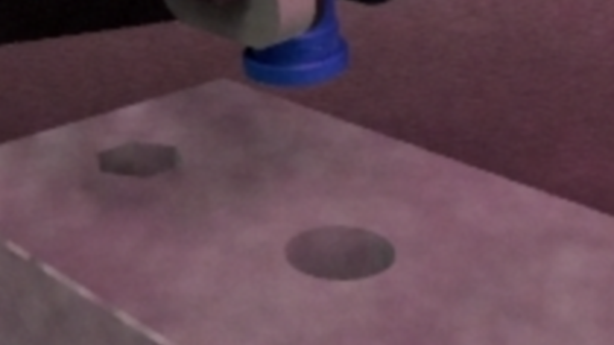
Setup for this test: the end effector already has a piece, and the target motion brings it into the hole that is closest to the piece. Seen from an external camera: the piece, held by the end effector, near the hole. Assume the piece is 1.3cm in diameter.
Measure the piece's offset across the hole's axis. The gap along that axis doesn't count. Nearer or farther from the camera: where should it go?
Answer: farther
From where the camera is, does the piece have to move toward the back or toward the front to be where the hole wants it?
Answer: back
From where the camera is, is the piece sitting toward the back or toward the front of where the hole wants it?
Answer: front
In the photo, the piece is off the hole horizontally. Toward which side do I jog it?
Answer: The right side
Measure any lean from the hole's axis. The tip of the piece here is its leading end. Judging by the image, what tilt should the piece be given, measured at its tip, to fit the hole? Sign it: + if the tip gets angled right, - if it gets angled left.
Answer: -5°
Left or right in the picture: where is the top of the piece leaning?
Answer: Left
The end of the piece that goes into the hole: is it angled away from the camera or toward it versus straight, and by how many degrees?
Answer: Away from the camera, 4°
